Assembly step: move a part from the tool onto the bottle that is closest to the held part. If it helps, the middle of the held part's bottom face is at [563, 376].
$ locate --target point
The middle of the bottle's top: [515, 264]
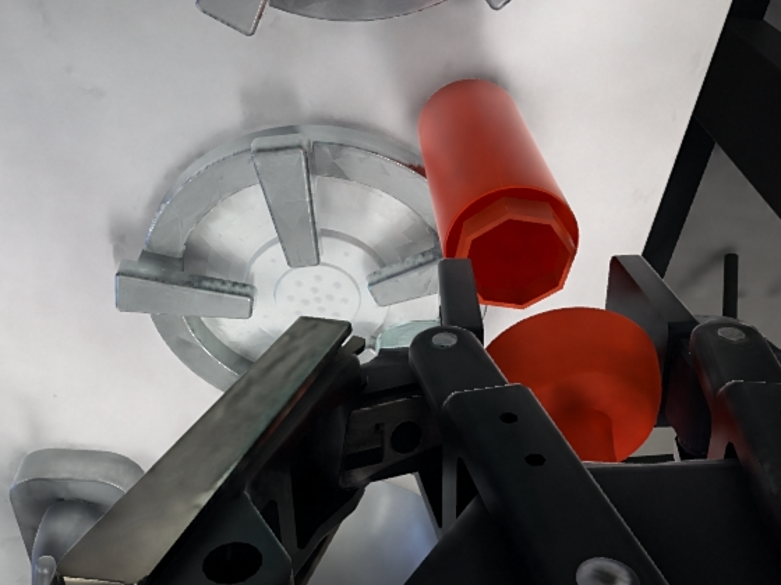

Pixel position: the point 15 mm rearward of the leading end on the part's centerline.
[579, 437]
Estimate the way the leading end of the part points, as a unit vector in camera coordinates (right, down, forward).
[-0.03, -0.60, 0.80]
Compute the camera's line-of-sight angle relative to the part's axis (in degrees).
47 deg
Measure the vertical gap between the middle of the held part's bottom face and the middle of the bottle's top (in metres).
0.045 m
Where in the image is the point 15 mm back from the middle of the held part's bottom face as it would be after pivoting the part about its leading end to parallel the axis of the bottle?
[580, 436]
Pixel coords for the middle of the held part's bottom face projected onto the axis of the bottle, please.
[549, 397]
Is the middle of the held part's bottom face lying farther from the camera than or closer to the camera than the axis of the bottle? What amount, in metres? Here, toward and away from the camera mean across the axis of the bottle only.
closer, 0.005 m
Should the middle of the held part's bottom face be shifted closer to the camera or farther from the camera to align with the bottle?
farther
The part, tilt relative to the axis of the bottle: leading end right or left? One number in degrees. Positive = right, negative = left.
0
